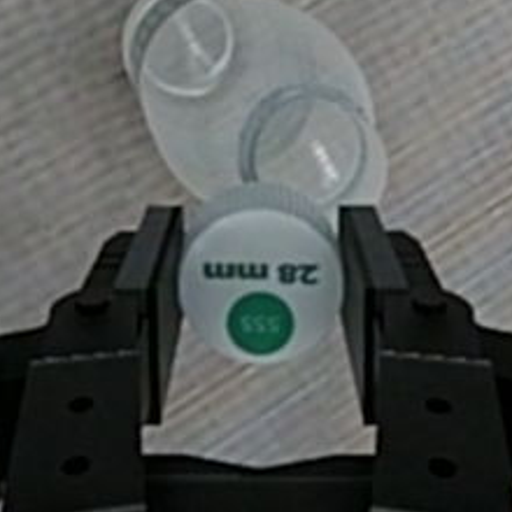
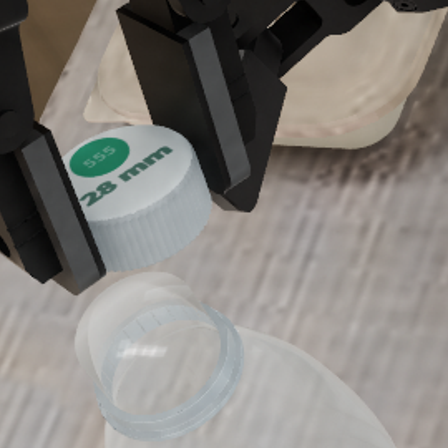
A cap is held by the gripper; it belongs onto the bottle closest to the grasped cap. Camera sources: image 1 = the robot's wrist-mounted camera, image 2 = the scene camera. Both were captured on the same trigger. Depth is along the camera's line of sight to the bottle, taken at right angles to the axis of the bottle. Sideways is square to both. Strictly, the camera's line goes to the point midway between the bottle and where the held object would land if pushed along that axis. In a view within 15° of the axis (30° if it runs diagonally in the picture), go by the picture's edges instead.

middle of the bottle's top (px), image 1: (328, 171)
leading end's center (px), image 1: (260, 256)
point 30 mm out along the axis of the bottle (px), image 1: (383, 215)
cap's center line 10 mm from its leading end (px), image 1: (260, 279)
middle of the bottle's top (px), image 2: (134, 325)
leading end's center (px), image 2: (137, 220)
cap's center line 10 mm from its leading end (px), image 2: (123, 182)
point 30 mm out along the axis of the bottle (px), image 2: (67, 235)
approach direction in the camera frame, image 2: [0.37, 0.56, 0.74]
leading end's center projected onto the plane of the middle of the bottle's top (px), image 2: (149, 237)
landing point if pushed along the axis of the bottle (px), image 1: (254, 246)
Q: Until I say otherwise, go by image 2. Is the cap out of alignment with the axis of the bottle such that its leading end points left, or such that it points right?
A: left
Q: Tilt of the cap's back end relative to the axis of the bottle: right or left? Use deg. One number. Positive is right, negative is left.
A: +12
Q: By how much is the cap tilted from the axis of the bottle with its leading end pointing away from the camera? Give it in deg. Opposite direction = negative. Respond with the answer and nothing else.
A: -6
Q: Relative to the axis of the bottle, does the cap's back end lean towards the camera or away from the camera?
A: away
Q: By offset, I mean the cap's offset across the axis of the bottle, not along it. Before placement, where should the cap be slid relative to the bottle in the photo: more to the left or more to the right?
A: It should be slid more to the left.
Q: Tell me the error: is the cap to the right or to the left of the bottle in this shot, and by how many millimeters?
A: To the right, 12.4 millimeters
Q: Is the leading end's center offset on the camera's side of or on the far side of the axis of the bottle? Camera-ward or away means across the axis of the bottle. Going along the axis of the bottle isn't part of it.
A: far side
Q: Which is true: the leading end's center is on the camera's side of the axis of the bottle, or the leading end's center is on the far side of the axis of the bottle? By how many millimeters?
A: 17.6 mm to the far side
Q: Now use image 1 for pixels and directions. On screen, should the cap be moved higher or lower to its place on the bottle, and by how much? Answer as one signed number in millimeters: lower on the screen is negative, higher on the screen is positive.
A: +14.6 mm
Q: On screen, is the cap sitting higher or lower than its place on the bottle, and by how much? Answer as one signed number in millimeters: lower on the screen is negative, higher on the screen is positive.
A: -14.6 mm
